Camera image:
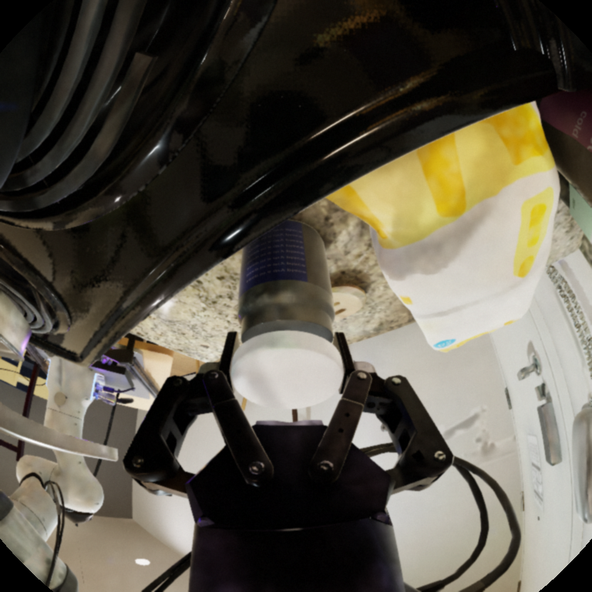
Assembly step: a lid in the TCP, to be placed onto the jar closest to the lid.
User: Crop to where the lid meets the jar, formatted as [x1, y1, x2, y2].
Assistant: [170, 240, 360, 430]
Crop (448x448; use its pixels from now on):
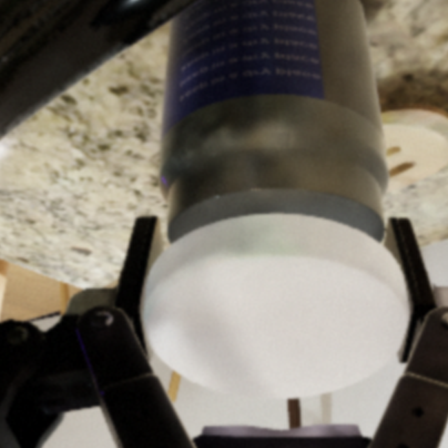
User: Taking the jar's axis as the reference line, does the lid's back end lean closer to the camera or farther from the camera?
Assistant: closer
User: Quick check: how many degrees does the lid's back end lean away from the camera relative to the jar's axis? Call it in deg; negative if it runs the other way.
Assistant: -18
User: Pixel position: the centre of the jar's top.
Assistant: (276, 241)
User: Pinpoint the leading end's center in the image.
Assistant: (275, 302)
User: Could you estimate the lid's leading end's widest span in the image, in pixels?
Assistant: 259
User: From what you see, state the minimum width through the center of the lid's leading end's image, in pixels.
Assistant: 155
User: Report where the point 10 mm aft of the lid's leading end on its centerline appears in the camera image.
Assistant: (276, 335)
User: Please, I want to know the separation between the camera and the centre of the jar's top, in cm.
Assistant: 16.5 cm
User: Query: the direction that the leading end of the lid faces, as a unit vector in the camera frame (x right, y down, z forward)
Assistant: [-0.03, -0.62, 0.78]
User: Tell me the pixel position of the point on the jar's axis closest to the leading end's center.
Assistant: (278, 303)
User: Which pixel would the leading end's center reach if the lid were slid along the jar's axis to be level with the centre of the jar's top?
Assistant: (274, 241)
